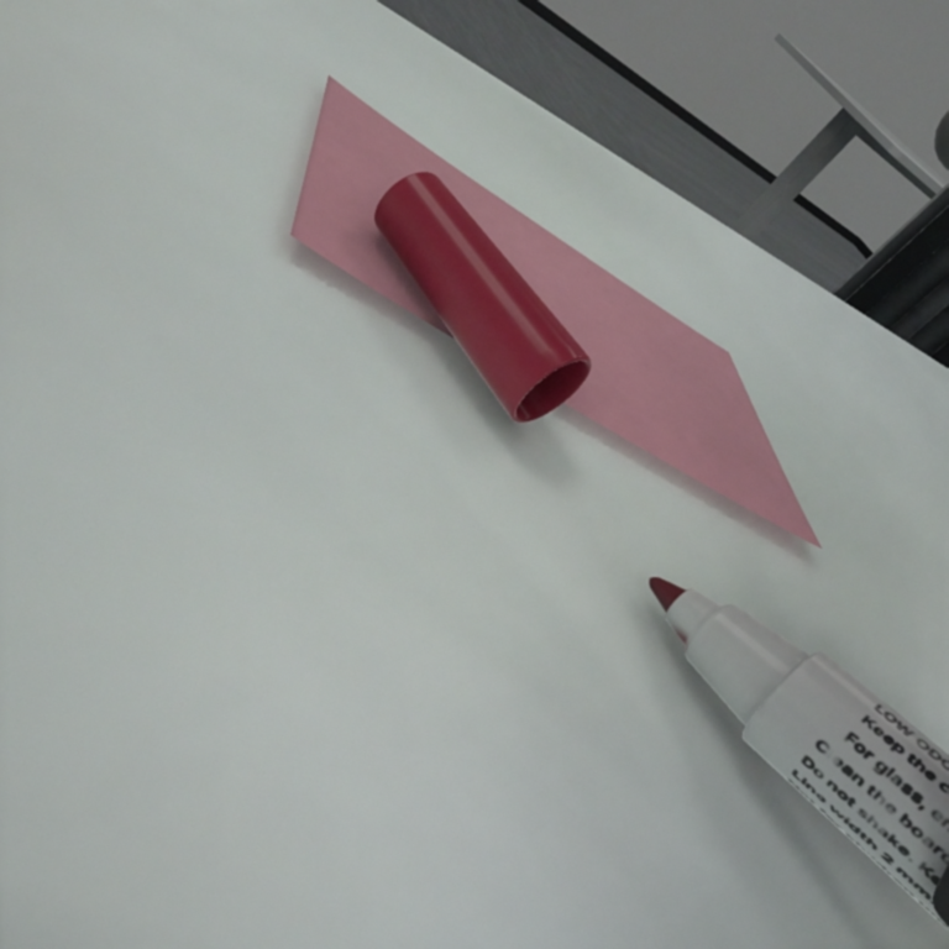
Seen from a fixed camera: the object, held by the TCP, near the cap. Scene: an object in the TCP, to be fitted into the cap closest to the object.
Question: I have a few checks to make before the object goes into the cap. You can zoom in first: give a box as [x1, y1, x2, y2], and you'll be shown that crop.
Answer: [340, 310, 910, 880]
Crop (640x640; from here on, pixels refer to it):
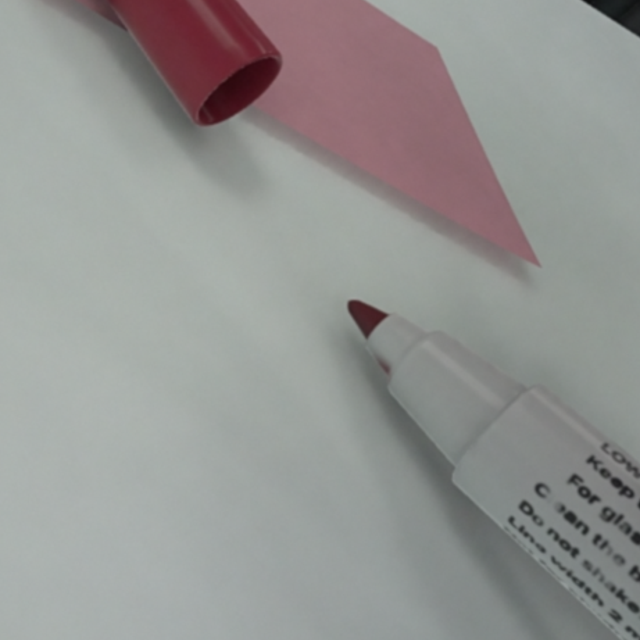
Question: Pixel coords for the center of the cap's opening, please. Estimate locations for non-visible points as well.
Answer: [239, 91]
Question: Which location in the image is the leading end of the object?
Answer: [347, 300]
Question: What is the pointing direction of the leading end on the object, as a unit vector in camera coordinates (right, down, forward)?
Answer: [-0.64, -0.59, 0.49]
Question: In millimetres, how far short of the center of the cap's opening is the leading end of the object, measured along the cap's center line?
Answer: 32 mm
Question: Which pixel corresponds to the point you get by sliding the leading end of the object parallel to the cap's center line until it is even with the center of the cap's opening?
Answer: [211, 119]
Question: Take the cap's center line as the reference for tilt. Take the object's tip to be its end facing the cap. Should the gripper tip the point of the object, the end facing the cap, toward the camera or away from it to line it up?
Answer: Toward the camera
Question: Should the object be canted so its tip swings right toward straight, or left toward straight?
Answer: Right
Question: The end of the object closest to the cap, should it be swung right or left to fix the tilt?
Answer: It should be swung right.
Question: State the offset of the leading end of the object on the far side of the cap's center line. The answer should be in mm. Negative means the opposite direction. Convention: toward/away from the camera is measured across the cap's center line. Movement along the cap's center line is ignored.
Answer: +2
